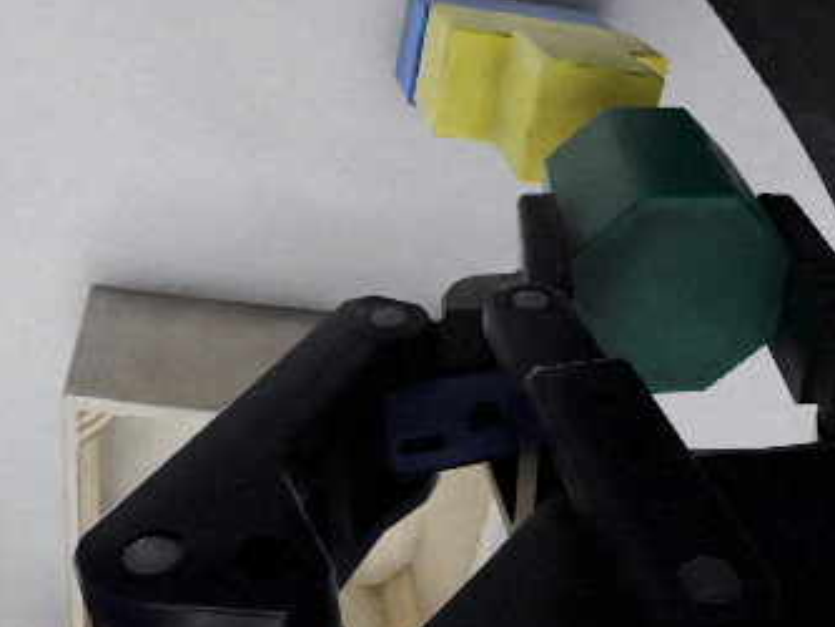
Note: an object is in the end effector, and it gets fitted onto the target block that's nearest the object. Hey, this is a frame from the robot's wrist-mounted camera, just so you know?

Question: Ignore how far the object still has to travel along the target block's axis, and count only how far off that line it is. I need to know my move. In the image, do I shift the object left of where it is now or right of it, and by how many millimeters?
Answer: Right of it, 3 mm
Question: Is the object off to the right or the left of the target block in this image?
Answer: The left
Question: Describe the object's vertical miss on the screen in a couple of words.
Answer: Too far down
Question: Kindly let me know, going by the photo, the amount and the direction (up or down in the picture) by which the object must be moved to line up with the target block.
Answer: Up, 2 mm
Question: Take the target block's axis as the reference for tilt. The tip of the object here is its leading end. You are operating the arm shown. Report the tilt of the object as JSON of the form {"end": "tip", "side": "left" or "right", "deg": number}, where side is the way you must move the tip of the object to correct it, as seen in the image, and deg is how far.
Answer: {"end": "tip", "side": "left", "deg": 12}
